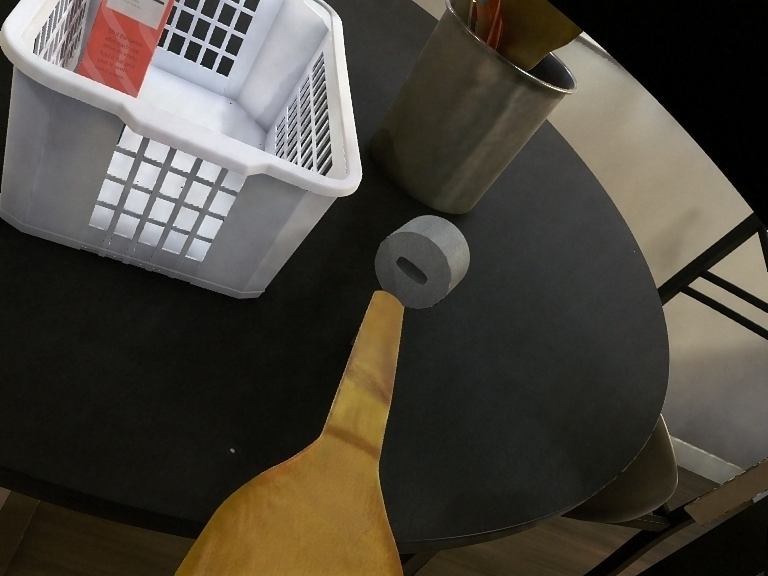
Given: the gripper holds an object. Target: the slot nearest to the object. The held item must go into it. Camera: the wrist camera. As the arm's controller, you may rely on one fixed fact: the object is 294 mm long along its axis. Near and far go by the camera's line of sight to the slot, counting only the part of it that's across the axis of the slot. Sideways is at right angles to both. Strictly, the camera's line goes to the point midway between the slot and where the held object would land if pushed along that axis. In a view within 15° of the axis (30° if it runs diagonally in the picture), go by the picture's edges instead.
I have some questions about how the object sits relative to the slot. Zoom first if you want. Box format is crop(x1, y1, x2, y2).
crop(300, 210, 450, 360)
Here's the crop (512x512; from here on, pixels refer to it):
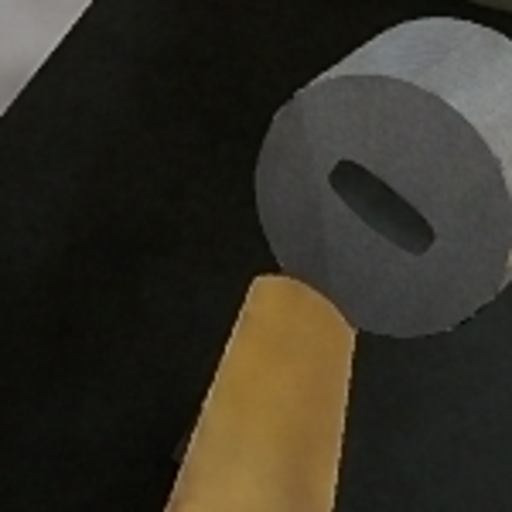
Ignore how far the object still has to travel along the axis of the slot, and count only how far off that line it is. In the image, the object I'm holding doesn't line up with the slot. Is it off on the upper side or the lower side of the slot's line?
lower
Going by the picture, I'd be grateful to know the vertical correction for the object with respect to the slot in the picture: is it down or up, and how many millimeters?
Up, 4 mm
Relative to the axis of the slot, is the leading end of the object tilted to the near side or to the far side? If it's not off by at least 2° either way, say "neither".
far side
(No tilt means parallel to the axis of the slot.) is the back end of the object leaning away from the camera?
no
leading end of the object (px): (304, 303)
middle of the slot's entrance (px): (381, 208)
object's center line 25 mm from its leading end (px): (289, 352)
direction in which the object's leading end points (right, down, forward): [0.10, -0.30, 0.95]
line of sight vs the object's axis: 19°
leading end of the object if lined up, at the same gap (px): (299, 277)
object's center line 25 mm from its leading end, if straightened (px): (238, 361)
